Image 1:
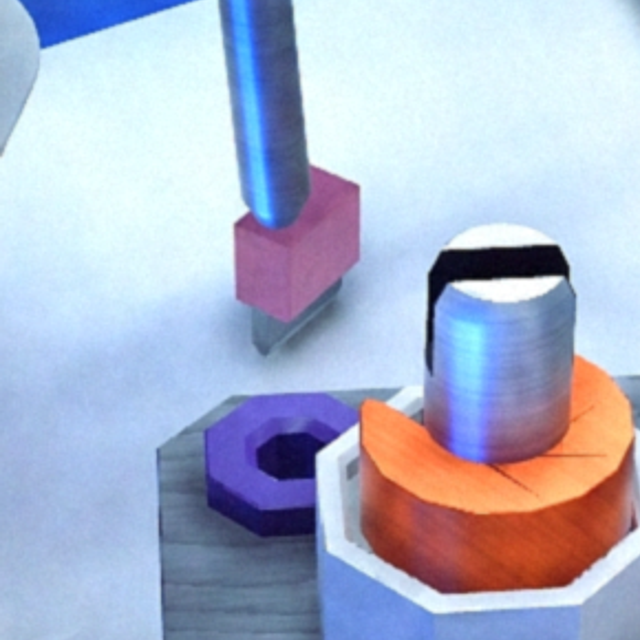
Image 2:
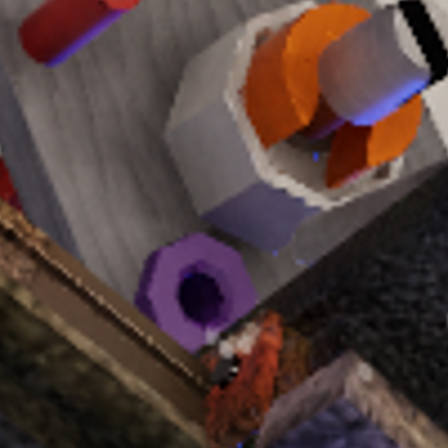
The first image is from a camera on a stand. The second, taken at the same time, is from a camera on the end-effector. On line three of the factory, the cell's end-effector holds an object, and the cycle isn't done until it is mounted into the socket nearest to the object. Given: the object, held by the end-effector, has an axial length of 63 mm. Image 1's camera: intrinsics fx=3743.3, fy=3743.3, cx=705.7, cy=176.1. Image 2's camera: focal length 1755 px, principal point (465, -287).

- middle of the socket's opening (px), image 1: (293, 448)
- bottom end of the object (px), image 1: (278, 218)
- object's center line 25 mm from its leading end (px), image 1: (256, 12)
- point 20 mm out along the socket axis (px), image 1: (289, 295)
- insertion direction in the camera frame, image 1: [-0.05, 0.80, 0.59]
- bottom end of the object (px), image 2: (300, 249)
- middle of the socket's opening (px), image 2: (204, 295)
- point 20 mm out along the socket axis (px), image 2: (279, 254)
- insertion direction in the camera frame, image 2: [-0.62, 0.49, 0.61]
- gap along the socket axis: 27.9 mm
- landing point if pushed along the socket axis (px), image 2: (194, 306)
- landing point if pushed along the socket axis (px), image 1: (283, 433)

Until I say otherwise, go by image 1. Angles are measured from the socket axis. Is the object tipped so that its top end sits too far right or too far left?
left

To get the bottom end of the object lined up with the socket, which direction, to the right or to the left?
right

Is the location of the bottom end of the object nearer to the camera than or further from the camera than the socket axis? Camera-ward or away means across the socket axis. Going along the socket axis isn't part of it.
further

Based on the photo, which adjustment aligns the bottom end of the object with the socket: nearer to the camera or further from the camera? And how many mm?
nearer, 2.4 mm

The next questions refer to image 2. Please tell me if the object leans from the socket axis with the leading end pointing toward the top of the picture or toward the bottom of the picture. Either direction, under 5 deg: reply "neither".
neither

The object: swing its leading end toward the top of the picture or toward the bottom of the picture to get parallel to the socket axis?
down

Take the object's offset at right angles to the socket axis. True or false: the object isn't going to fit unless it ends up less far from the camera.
False

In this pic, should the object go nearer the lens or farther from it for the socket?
Farther
